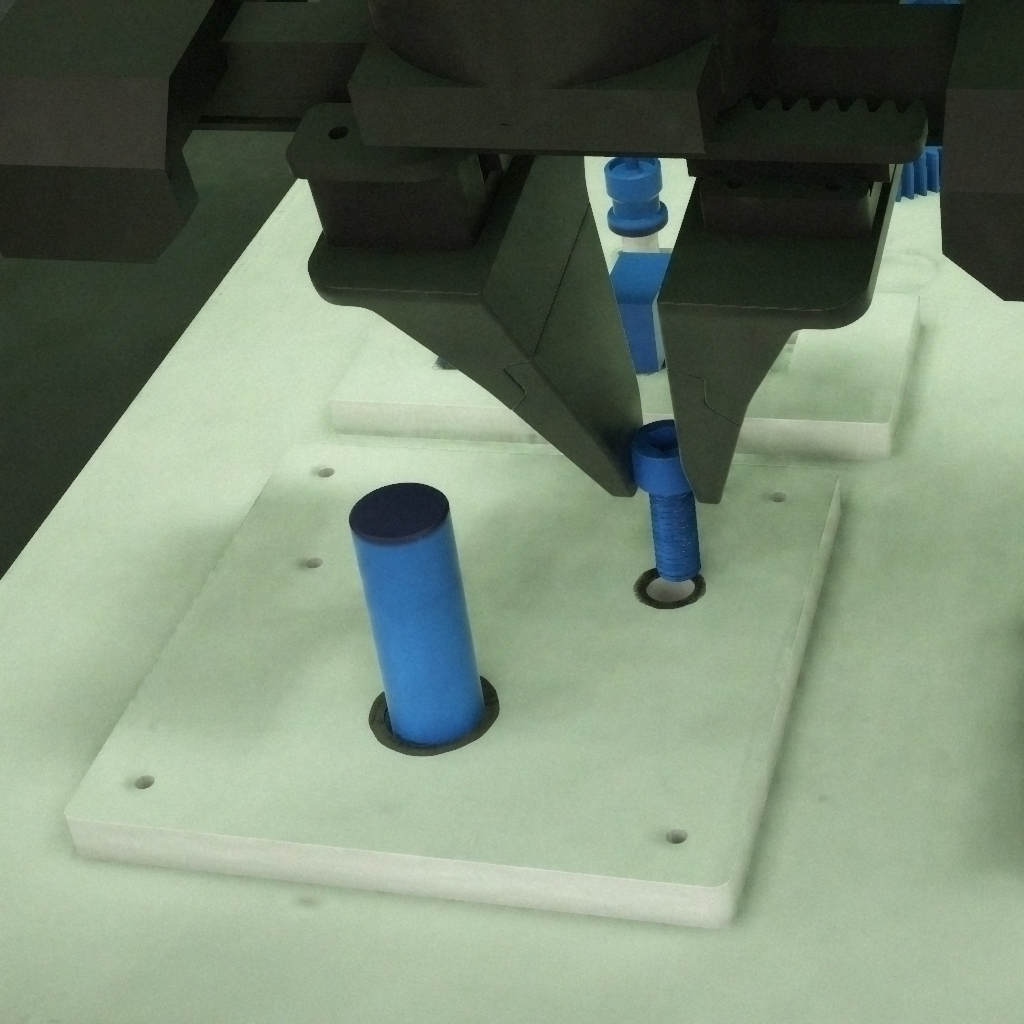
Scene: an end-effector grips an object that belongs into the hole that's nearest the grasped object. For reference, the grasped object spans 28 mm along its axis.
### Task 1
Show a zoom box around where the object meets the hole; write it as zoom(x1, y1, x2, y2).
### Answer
zoom(560, 420, 780, 640)
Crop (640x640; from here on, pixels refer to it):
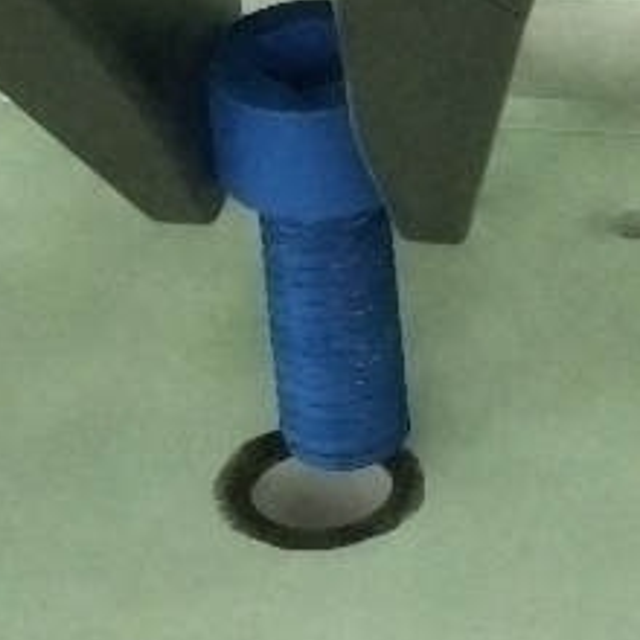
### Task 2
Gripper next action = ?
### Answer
Shift the object 1.8 mm left and 3.5 mm closer to the camera. Then guide it straight in.
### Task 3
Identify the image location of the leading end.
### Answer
[345, 431]
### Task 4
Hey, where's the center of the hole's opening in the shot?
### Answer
[320, 484]
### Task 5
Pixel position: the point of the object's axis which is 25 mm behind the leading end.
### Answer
[312, 92]
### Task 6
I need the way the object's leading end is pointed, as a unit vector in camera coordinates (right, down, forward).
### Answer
[0.12, 0.81, 0.57]
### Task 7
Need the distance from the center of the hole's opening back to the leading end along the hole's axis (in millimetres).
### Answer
1.2 mm
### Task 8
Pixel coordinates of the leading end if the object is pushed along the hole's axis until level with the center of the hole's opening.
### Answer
[347, 447]
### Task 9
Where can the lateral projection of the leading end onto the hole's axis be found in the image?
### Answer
[319, 469]
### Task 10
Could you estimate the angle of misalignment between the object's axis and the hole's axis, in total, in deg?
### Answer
0°
